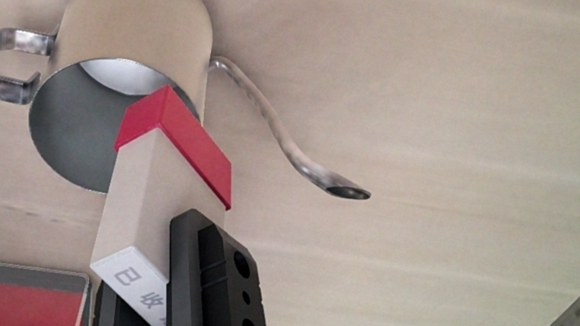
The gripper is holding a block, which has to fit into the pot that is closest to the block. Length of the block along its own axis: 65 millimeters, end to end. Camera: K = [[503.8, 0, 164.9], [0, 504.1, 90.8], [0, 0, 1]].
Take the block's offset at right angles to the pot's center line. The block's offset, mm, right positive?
23 mm
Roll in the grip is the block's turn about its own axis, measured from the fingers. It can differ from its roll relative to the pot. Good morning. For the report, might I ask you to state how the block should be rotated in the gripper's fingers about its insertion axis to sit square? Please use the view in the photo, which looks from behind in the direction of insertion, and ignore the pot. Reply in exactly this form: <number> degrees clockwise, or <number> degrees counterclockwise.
3 degrees counterclockwise
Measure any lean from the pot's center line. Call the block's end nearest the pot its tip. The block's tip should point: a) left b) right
a
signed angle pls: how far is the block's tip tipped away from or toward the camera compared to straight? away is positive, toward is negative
+2°
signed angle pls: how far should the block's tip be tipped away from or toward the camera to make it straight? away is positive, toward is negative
-2°
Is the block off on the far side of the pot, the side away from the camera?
No
